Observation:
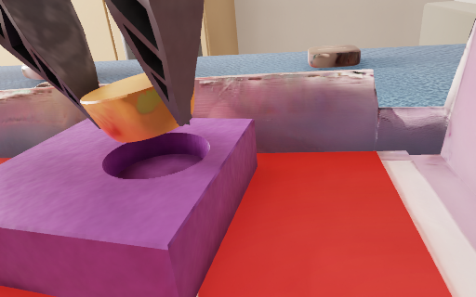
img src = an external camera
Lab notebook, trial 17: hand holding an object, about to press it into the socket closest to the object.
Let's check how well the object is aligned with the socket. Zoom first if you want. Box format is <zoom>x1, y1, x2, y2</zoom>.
<zoom>90, 30, 300, 240</zoom>
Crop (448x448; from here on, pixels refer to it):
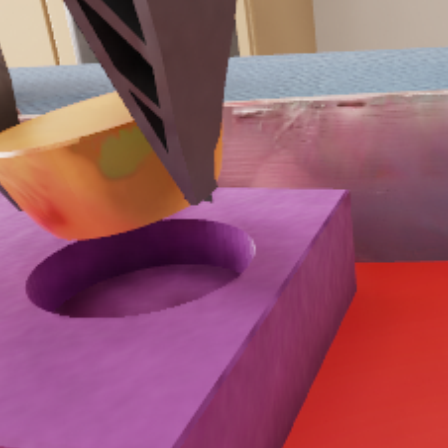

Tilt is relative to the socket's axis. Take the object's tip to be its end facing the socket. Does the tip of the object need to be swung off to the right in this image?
No.

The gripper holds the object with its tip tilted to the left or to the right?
The tip is tilted to the right.

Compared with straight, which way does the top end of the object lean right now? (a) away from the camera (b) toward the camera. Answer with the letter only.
a

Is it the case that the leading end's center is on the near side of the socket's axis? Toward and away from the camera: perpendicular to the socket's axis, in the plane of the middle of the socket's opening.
no

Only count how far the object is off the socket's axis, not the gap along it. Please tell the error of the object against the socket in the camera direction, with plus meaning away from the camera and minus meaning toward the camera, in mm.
+4.3 mm
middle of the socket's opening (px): (143, 261)
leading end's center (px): (135, 203)
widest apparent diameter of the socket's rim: 232 px
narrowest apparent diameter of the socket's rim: 90 px
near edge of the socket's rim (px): (153, 312)
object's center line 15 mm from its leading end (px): (104, 119)
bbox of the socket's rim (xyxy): [25, 218, 255, 318]
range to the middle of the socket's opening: 12.8 cm
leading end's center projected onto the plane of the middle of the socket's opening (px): (145, 251)
